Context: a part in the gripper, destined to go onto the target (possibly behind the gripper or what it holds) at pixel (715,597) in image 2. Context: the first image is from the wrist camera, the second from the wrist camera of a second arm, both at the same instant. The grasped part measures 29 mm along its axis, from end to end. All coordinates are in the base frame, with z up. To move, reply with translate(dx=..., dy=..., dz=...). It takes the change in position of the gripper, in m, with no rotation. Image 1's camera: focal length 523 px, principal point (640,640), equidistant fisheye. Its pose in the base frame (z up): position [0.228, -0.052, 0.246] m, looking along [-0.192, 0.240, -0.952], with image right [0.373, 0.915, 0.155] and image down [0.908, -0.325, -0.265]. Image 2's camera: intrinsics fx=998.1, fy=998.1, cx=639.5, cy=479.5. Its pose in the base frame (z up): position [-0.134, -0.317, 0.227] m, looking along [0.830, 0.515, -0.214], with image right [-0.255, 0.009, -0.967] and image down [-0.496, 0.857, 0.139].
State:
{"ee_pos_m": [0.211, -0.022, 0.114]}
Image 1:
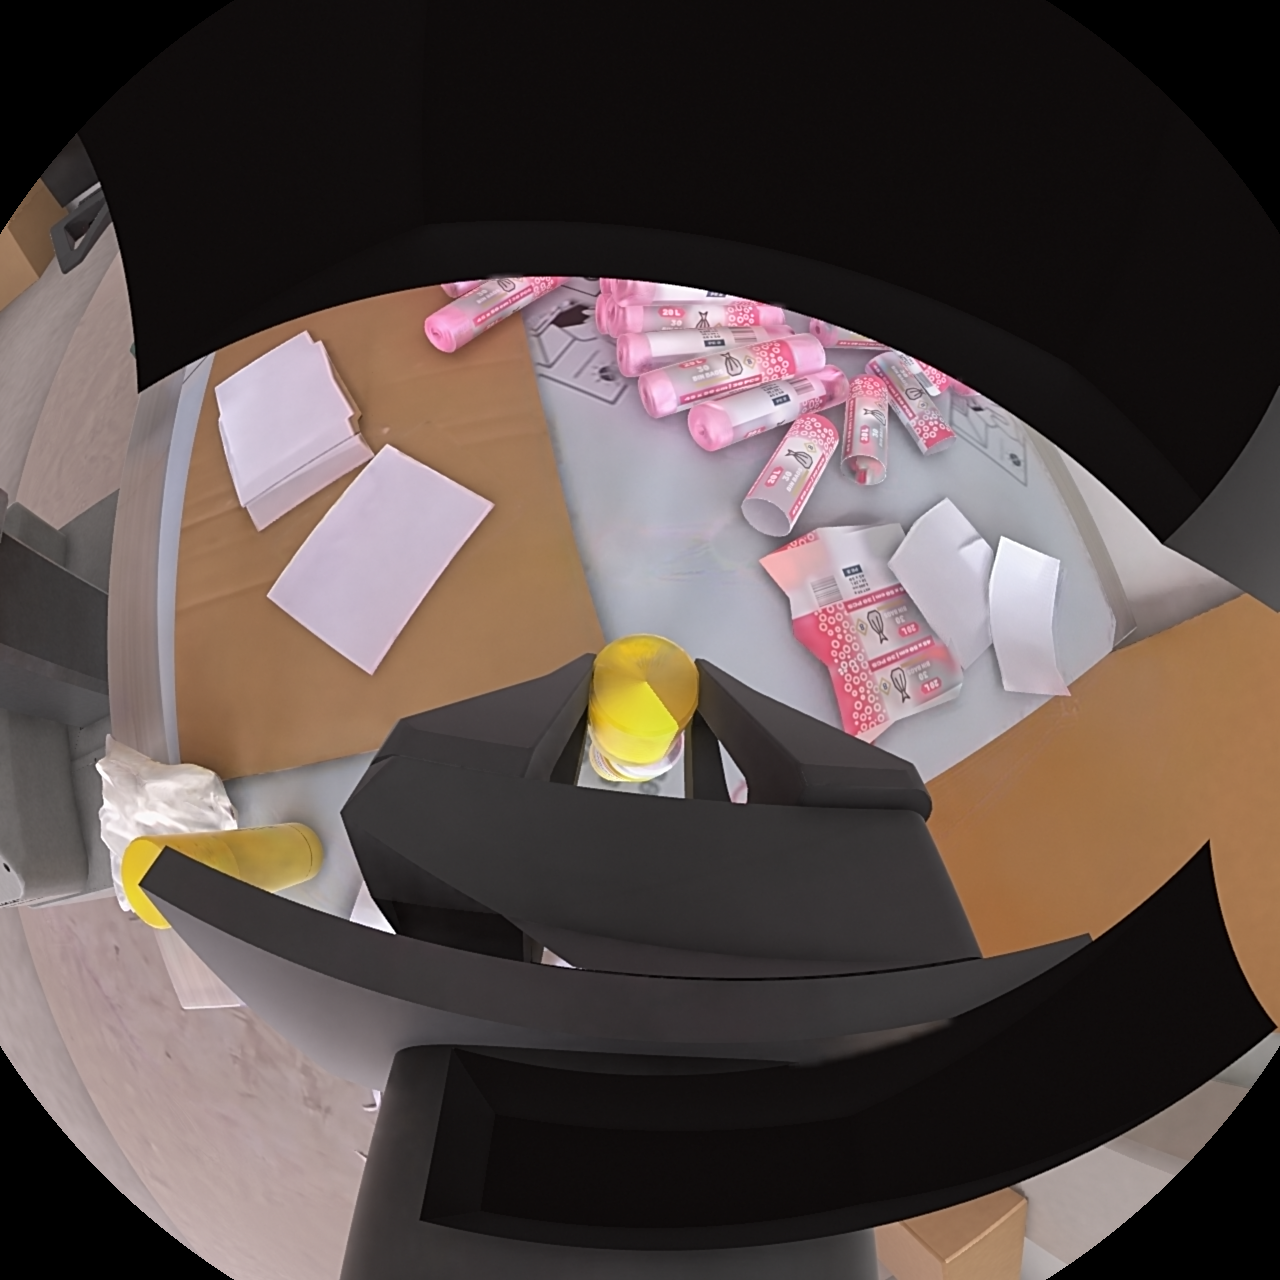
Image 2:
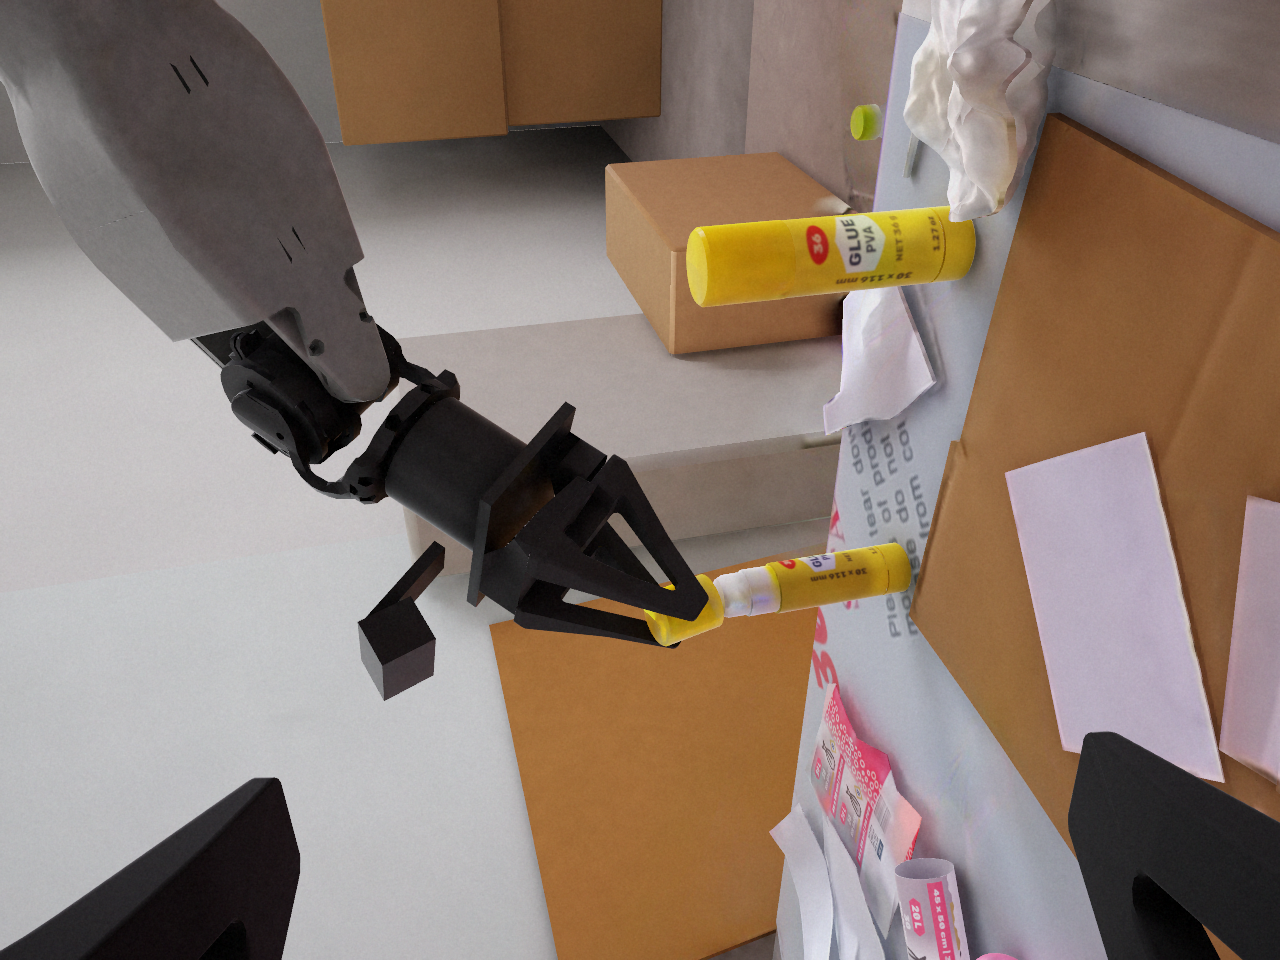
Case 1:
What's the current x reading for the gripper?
0.211 m
